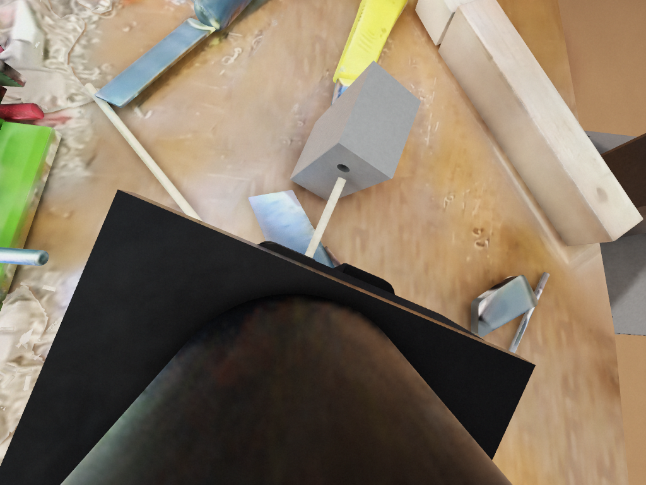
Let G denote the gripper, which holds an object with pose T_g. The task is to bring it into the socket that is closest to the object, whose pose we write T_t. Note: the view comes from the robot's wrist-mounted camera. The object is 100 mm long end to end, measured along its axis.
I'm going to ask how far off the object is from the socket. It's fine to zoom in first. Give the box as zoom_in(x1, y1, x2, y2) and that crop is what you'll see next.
zoom_in(290, 140, 390, 240)
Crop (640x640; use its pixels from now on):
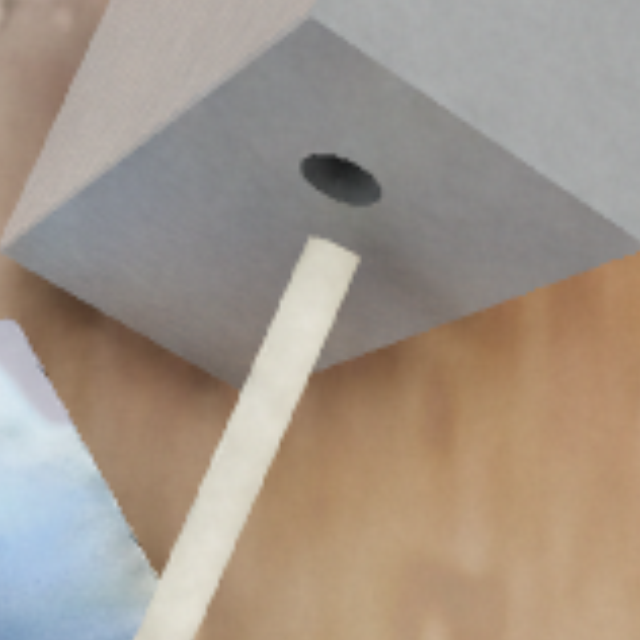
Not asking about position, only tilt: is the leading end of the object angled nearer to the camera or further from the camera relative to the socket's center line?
Nearer
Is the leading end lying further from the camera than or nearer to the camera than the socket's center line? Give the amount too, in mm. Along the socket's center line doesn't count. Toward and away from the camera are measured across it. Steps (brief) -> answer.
Leading end at (334,248), socket at (340,180)
Gap along the axis ≈ 2.5 mm
Pushed straight in, it lands at (344,223)
Its miss has a component of 38.3 px further from the camera
Scale that way ≈ 5.42 px/mm
Offset = 38.3 / 5.42 = 7.1 mm
So: Further, 7.1 mm
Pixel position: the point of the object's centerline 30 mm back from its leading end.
(196,566)
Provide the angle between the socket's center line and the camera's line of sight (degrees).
63 degrees
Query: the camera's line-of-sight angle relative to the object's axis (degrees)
82 degrees
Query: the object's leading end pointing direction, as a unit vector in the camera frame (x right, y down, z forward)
[0.40, -0.91, -0.09]
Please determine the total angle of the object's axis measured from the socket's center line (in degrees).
17 degrees
